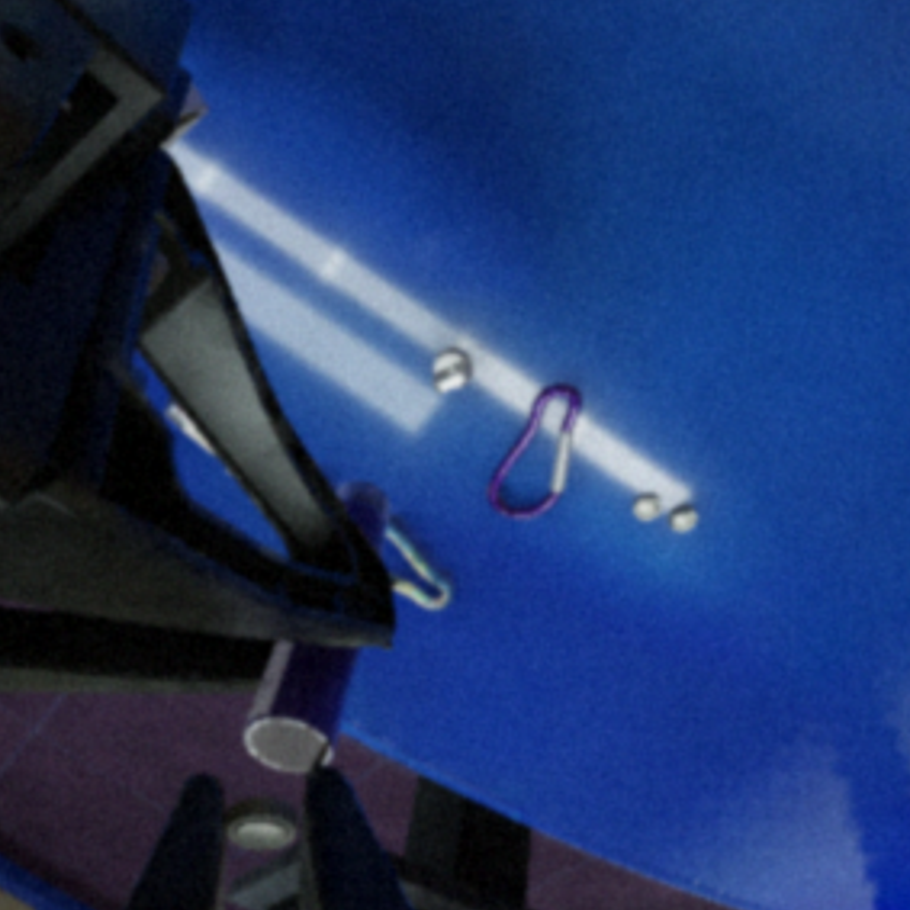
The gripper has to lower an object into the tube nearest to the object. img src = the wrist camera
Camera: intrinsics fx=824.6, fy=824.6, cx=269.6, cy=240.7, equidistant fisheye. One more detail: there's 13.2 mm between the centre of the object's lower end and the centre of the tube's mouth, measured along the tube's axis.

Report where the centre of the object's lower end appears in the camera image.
(261, 814)

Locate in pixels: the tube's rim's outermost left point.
(250, 734)

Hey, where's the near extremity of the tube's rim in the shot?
(295, 723)

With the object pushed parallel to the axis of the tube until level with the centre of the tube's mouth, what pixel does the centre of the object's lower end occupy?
(288, 739)

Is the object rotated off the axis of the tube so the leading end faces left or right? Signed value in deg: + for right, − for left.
-14.0

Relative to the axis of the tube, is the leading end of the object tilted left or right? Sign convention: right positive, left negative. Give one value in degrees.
-14.0
